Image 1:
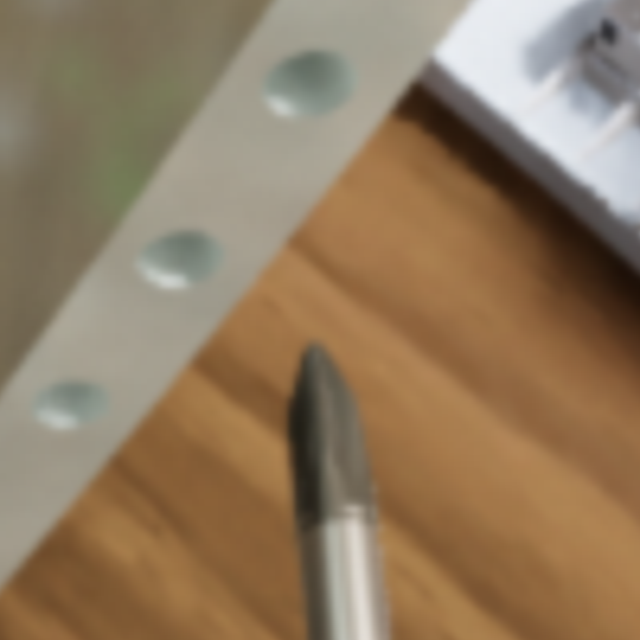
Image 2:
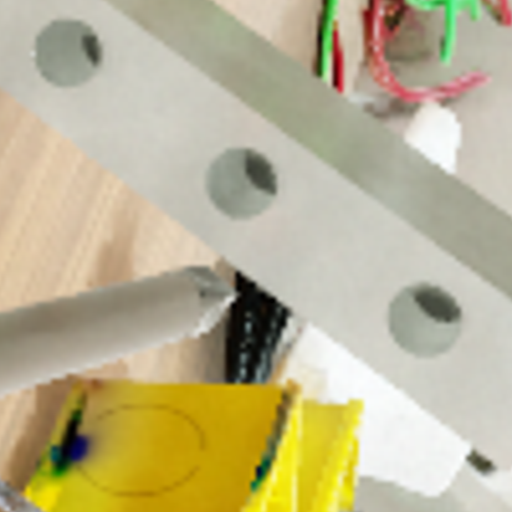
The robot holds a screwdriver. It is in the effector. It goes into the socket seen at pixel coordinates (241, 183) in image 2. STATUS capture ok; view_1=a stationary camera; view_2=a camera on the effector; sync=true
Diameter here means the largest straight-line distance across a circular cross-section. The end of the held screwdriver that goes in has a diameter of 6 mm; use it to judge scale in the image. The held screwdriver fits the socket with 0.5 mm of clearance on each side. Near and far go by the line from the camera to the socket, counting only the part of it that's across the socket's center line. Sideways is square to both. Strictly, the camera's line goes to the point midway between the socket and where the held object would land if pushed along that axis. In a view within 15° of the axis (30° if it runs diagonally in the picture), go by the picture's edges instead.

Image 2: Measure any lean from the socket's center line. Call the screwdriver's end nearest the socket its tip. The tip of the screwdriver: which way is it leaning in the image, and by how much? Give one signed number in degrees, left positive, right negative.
-8°
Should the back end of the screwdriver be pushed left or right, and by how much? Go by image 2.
Right, 8°
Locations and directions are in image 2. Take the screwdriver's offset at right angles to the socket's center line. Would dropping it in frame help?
No
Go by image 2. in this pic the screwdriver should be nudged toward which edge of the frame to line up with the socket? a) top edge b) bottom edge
a
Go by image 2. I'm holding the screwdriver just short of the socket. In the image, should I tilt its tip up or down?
Up
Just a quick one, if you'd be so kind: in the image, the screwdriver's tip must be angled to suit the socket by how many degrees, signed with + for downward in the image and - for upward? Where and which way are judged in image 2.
-3°
